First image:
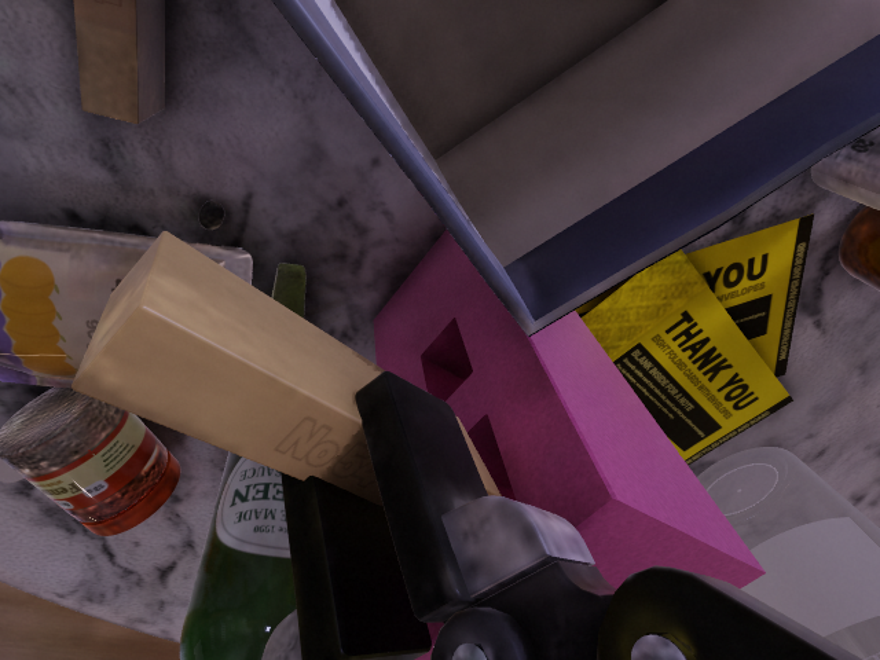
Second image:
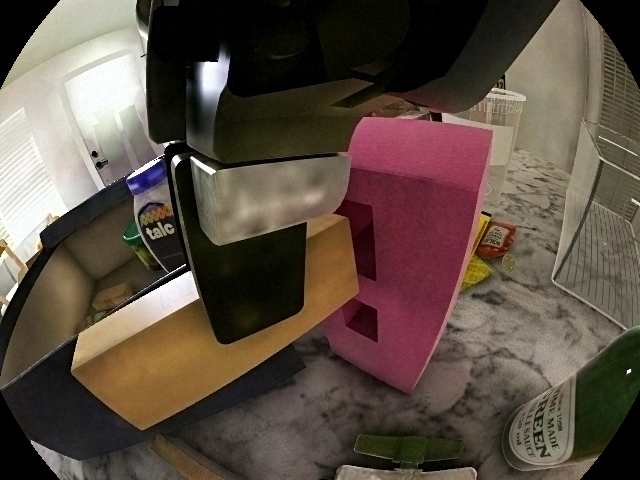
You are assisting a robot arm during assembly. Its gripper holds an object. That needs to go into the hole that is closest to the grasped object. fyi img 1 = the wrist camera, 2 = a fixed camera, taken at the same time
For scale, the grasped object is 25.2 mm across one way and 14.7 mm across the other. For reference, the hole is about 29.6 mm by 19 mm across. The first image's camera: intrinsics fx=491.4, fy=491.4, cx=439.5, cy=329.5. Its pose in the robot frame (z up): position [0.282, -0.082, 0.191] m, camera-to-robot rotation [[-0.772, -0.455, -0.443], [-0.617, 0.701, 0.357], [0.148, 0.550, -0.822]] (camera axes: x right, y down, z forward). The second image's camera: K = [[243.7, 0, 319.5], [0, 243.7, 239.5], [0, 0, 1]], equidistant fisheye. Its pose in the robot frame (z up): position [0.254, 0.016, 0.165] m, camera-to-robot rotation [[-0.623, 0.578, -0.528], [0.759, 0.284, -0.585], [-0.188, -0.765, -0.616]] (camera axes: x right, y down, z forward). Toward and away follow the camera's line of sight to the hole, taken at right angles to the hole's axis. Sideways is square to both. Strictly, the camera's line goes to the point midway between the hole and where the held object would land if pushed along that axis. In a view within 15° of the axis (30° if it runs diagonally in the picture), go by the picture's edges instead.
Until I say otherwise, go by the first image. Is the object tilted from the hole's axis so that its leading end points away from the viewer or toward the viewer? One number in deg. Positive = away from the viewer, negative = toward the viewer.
11.4

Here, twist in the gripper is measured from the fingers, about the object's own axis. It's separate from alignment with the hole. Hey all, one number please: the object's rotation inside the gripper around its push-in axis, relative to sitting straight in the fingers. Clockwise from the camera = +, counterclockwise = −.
-9.2°

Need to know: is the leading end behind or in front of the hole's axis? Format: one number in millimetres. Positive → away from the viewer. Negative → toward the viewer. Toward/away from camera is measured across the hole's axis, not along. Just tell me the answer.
0.1

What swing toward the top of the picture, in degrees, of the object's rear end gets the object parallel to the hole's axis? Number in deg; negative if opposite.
-3.1

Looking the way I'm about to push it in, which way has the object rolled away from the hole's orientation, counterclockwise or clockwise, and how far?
Counterclockwise, 7.9°.

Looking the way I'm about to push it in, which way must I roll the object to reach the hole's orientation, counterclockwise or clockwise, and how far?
Clockwise, 7.9°.

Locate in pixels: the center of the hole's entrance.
[475, 482]

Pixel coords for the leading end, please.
[456, 474]

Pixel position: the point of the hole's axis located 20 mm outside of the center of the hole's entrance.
[406, 452]

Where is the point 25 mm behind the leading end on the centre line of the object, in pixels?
[379, 433]

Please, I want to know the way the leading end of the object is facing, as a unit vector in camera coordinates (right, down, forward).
[0.64, 0.50, 0.59]

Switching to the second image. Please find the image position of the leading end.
[338, 250]

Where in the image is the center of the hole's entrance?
[348, 239]

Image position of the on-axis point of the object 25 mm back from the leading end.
[266, 294]

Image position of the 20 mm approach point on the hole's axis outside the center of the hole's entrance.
[306, 282]

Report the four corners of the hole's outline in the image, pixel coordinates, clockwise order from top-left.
[316, 192], [372, 205], [376, 281], [331, 263]

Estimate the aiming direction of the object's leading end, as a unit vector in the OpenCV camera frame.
[0.76, -0.43, 0.49]

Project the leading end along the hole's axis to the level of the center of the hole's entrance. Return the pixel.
[348, 239]

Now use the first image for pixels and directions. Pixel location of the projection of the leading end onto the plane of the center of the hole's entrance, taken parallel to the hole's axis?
[474, 482]

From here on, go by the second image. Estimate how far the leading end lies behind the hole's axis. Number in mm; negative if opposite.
0.0
